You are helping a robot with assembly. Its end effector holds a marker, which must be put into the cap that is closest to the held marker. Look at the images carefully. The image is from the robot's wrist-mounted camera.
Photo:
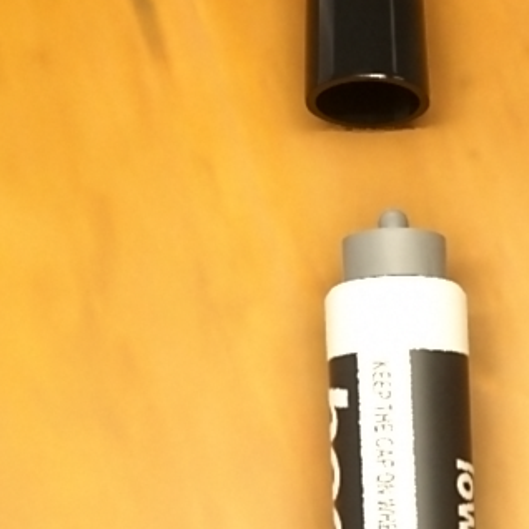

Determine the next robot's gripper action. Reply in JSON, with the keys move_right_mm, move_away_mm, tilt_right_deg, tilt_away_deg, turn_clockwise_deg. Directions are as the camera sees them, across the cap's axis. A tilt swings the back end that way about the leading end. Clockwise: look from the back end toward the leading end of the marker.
{"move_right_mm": -2.8, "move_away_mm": 7.4, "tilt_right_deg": -1, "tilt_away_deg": -3, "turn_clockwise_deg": 0}
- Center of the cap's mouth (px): (368, 103)
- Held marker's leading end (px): (392, 208)
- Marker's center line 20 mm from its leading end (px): (399, 363)
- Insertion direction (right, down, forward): [-0.04, -0.99, 0.12]
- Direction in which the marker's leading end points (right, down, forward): [-0.05, -1.00, 0.07]
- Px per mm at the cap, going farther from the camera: 3.0
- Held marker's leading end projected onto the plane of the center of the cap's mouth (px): (388, 79)
